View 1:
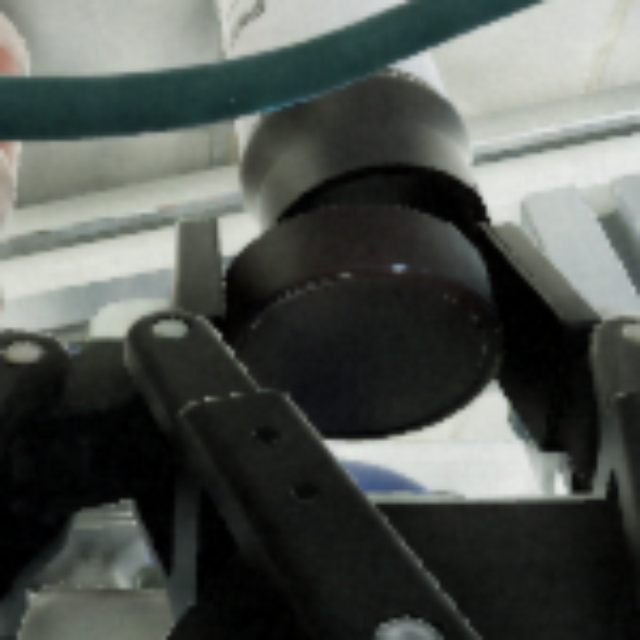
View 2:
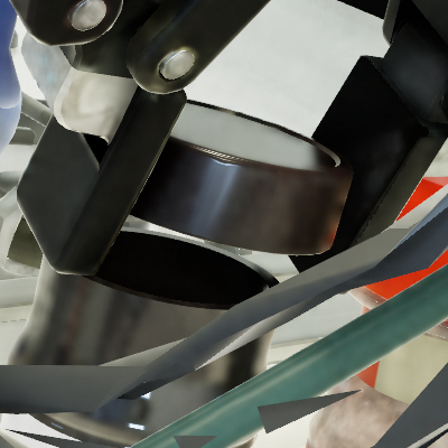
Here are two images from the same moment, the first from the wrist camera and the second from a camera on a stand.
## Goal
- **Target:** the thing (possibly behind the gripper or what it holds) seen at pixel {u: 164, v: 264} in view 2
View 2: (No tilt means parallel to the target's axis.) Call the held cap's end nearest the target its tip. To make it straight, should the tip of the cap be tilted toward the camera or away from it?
The tip should be tilted 2° away from the camera.

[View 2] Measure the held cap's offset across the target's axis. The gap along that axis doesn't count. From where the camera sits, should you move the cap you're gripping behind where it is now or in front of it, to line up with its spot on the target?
In front

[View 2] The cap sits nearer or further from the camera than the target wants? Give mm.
Further, 5.1 mm.

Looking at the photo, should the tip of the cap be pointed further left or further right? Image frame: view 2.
It should be pointed further right.

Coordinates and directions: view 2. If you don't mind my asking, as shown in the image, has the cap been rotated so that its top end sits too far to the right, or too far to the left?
Its top end sits 4° too far to the right.

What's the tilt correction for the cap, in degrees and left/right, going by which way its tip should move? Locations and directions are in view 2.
4° right

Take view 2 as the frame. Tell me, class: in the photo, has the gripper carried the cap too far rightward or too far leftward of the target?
It has carried it too far rightward.

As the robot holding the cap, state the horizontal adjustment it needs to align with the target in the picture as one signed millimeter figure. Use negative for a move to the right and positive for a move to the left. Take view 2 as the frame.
+4.0 mm

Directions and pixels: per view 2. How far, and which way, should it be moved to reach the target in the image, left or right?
4.0 mm left
